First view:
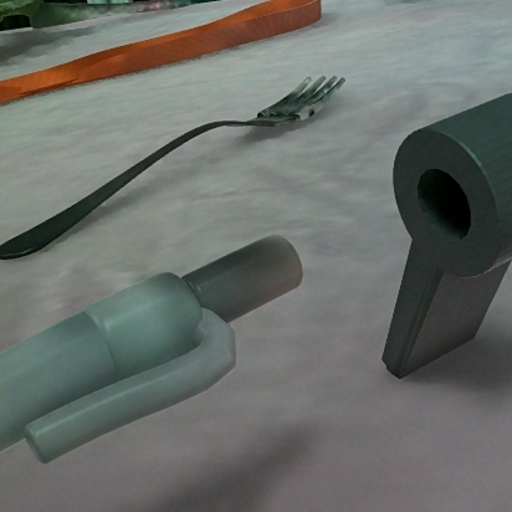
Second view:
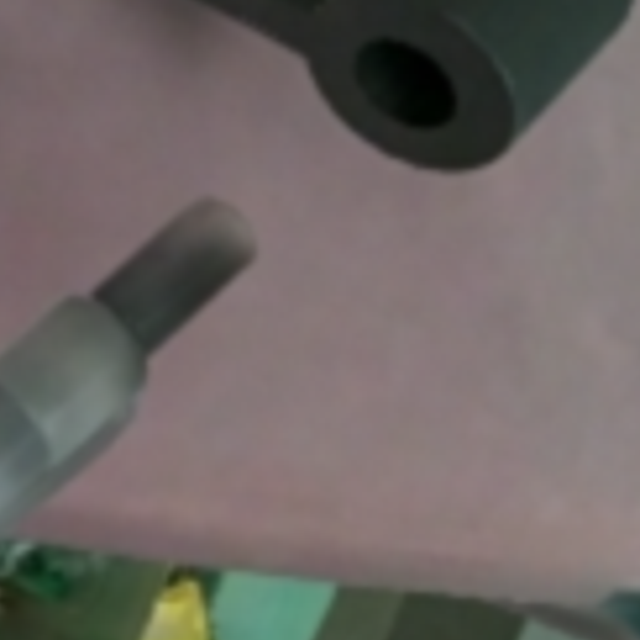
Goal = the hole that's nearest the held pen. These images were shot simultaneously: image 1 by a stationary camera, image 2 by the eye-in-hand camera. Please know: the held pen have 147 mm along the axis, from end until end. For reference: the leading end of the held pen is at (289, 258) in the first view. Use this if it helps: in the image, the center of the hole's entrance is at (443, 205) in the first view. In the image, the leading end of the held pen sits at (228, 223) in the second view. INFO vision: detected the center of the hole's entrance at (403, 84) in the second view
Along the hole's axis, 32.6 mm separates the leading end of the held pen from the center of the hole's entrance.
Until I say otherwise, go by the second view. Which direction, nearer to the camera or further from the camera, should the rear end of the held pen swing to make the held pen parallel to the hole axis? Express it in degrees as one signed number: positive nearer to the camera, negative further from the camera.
3
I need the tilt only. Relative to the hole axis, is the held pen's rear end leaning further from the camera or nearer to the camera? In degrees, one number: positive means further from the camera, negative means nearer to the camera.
3
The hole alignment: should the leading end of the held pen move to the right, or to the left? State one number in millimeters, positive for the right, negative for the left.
3.7
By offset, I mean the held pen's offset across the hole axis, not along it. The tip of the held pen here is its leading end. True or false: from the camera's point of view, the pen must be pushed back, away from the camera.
True
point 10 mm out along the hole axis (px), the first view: (404, 223)
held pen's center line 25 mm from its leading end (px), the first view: (170, 321)
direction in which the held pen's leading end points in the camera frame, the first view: [0.75, -0.44, 0.50]
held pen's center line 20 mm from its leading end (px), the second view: (115, 332)
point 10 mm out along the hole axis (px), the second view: (355, 135)
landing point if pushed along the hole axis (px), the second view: (393, 52)
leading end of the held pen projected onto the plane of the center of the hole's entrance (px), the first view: (425, 197)
